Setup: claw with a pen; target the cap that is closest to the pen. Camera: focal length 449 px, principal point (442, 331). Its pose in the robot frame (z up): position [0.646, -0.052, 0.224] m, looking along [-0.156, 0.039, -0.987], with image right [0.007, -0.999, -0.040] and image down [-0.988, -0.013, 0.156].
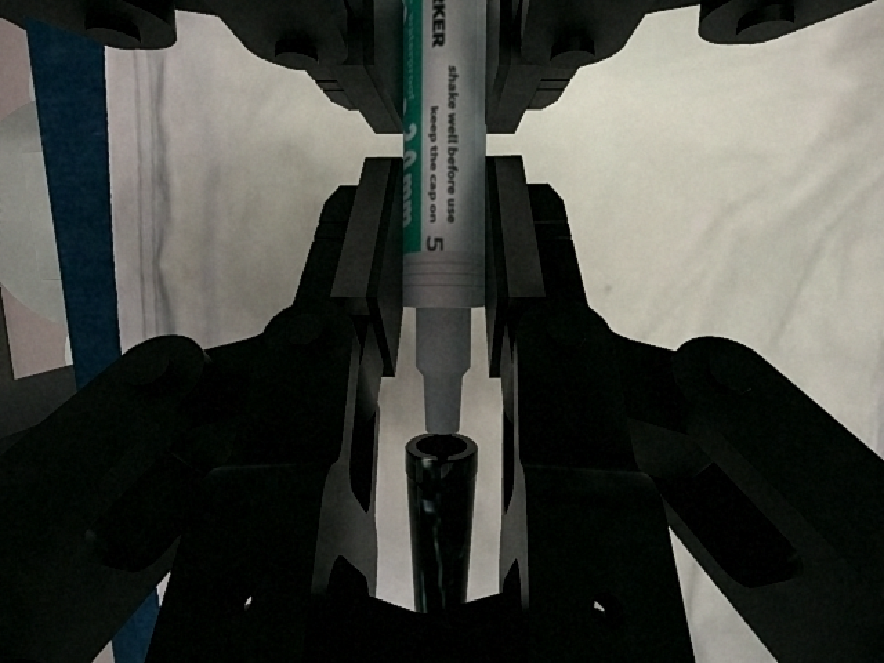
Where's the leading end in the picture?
(442, 461)

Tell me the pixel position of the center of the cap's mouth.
(441, 445)

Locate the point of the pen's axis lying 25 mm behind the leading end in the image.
(443, 339)

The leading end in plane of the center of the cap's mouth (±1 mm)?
yes

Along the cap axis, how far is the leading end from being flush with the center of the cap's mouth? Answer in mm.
1 mm

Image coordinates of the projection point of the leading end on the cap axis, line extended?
(441, 442)

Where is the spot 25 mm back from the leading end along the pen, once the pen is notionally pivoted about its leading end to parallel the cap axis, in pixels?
(443, 341)

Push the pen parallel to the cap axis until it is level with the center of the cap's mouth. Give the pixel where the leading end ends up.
(442, 464)

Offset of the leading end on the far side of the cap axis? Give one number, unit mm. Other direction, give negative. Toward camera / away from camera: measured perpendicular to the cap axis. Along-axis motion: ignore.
-10

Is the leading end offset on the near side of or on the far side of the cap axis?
near side

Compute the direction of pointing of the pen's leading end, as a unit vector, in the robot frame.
[-0.99, -0.01, 0.11]

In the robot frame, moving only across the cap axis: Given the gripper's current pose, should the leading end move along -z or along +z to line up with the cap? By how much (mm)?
10 mm -z

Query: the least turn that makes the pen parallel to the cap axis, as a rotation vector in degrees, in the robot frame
[0, -6, 0]

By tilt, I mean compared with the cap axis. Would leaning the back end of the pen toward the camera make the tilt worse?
No

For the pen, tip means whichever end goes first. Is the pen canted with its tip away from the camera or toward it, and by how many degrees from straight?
Tip toward the camera, 6°
